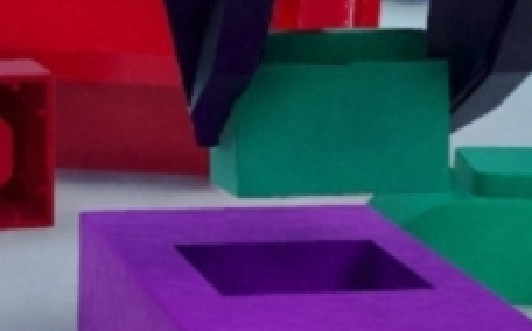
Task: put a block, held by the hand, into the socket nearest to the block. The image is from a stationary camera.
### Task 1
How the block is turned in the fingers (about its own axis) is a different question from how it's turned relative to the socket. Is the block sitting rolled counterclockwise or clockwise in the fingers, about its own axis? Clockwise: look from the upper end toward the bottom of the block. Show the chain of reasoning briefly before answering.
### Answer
Across its bottom, its midline runs from (223, 190) to (426, 183)
Square in the fingers, that would run from (225, 191) to (424, 183)
So it's rolled about 6° clockwise
=> Clockwise
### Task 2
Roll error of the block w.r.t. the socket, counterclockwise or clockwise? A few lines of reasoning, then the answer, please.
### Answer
Across its bottom, its midline runs from (223, 190) to (426, 183)
Matched to the socket, that would run from (225, 191) to (423, 182)
So it's rolled about 6° clockwise
=> Clockwise
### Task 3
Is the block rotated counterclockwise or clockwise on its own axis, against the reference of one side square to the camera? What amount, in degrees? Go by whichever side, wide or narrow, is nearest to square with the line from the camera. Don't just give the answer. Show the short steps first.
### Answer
Across its bottom, its midline runs from (223, 190) to (426, 183)
Square to the camera, that would run from (222, 189) to (429, 185)
So it's rolled about 10° counterclockwise
=> 10° counterclockwise
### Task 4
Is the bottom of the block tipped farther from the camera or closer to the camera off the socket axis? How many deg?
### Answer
7° closer
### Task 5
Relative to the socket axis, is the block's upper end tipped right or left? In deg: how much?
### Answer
3° left
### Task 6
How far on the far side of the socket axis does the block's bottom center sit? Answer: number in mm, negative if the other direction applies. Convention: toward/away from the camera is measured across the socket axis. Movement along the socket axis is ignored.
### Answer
+6.2
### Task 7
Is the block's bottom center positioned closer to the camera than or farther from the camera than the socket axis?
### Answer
Farther
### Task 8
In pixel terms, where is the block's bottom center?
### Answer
(325, 187)
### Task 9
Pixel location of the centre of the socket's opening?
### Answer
(300, 266)
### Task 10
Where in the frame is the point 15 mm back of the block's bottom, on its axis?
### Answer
(324, 86)
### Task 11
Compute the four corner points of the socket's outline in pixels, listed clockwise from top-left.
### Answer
(172, 244), (370, 239), (437, 289), (221, 296)
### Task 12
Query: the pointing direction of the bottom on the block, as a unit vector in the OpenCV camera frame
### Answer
[0.03, 0.99, 0.14]
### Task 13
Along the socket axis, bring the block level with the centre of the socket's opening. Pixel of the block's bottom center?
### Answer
(322, 257)
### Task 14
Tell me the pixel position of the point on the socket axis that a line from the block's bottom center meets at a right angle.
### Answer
(303, 194)
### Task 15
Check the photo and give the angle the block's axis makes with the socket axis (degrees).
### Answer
7
